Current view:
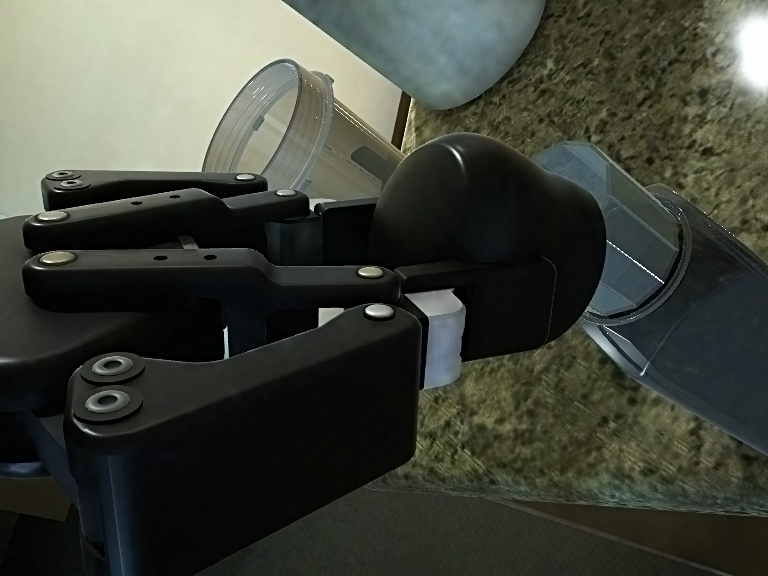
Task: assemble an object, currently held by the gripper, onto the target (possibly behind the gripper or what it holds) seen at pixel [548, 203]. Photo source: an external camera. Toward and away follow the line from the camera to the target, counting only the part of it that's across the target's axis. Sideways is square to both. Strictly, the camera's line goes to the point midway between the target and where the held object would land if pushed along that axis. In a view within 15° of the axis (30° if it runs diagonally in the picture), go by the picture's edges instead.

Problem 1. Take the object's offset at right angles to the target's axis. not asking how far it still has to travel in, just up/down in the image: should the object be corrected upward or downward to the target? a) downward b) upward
b
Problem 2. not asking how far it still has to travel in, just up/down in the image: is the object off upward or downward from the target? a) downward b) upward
a
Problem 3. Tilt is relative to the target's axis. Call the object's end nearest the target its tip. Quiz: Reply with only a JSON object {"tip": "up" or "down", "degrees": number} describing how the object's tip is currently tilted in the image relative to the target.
{"tip": "up", "degrees": 10}
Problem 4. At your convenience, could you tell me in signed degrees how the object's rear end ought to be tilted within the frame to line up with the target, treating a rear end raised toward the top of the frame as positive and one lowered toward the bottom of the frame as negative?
+10°
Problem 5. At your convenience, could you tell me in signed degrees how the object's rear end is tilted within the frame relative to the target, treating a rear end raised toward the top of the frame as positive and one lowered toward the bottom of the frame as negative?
-10°
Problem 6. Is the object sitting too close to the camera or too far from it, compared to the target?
Too close
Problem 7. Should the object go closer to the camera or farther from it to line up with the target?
Farther
